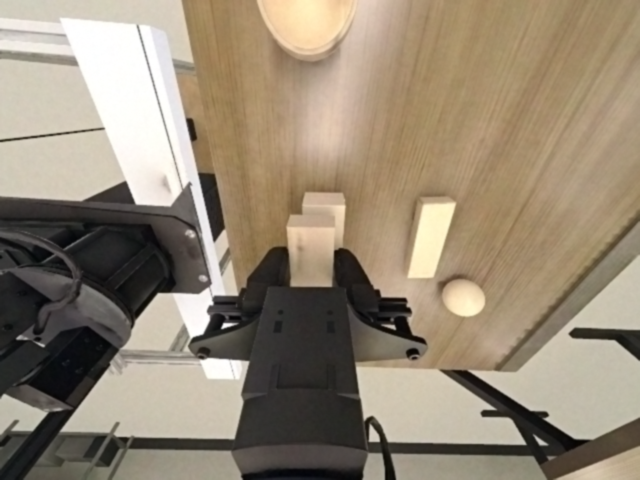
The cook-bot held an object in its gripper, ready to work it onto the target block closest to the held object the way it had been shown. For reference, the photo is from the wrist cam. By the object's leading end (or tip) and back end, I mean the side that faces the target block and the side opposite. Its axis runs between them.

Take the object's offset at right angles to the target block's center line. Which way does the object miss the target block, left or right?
left
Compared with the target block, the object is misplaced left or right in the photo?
Left
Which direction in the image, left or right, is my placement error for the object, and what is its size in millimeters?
Left, 8 mm
